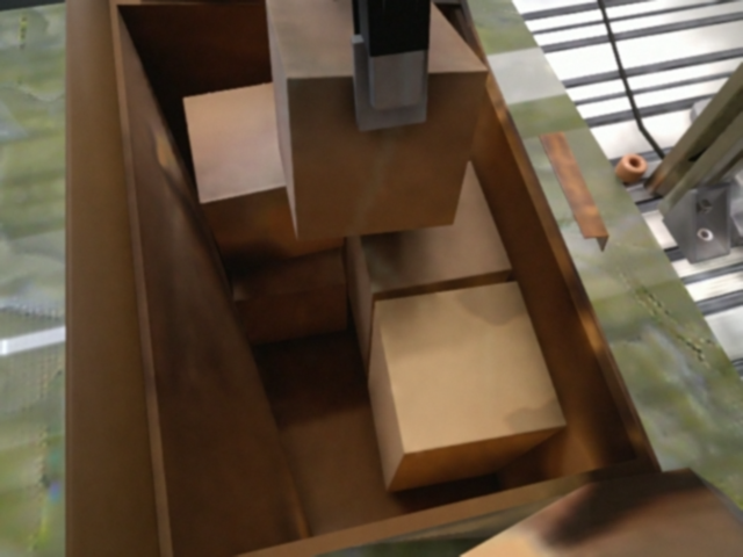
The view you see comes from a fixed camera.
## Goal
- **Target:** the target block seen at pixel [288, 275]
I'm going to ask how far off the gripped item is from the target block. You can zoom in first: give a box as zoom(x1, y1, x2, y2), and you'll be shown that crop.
zoom(130, 50, 510, 430)
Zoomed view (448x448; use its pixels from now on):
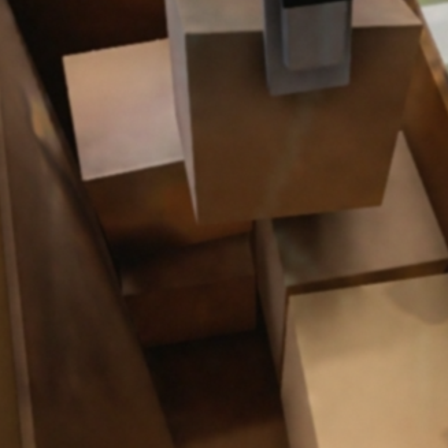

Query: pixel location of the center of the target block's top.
(187,265)

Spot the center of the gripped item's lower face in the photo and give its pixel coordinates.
(272,158)

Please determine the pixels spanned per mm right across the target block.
2.4

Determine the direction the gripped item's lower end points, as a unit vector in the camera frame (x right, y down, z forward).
[-0.08, 0.69, 0.72]

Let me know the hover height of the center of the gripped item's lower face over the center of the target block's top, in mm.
65.1 mm

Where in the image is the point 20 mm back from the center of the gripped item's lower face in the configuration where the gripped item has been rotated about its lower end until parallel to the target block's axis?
(273,115)

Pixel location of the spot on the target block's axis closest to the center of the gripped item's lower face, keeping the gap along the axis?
(165,166)

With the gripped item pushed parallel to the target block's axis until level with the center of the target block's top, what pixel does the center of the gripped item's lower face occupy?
(270,257)

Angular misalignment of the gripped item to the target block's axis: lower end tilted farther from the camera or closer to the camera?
Closer

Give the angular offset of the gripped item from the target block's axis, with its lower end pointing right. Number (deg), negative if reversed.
-5

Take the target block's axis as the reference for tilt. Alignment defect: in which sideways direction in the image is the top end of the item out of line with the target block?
Right

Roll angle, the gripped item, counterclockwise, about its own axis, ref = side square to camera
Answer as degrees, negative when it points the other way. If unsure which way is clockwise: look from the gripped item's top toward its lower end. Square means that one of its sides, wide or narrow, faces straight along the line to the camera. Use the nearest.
15
